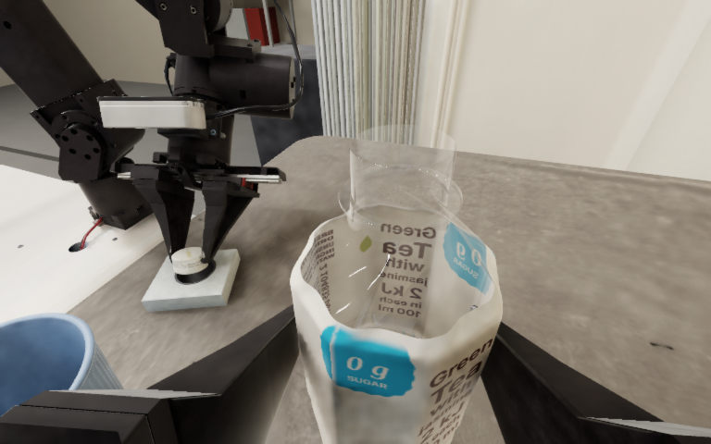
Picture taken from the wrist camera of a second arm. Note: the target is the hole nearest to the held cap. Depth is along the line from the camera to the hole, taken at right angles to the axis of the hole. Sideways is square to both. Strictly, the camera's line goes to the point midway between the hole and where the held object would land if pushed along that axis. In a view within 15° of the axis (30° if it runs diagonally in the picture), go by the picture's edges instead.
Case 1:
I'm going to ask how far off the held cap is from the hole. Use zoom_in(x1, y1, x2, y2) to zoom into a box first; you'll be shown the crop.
zoom_in(140, 210, 240, 310)
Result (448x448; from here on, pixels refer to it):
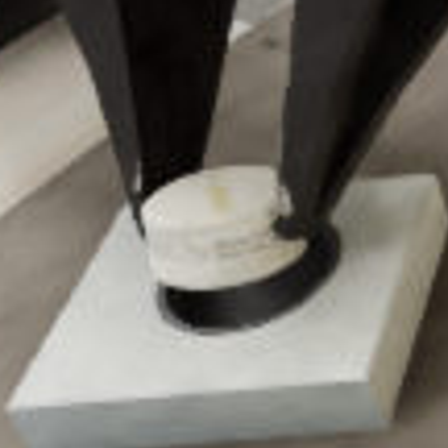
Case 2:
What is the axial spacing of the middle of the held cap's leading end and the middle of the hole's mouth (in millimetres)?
5.1 mm
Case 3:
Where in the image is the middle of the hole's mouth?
[250, 270]
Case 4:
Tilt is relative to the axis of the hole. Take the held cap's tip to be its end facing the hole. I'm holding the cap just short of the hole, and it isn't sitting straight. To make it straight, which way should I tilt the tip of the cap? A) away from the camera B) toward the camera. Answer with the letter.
A
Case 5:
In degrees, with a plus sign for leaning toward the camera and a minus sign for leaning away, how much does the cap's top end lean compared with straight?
-11°
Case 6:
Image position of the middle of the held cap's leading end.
[231, 255]
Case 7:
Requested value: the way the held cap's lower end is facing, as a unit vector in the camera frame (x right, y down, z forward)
[-0.02, 0.94, 0.35]
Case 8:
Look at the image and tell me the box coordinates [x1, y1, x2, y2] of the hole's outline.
[165, 216, 332, 328]
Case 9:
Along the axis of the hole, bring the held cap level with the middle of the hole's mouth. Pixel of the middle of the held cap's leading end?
[239, 271]
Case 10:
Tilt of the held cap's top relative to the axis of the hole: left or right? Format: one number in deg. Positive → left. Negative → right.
-12
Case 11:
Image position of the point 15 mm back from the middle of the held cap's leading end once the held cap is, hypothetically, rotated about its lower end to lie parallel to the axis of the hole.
[207, 204]
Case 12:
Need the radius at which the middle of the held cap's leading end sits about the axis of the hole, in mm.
2.3 mm
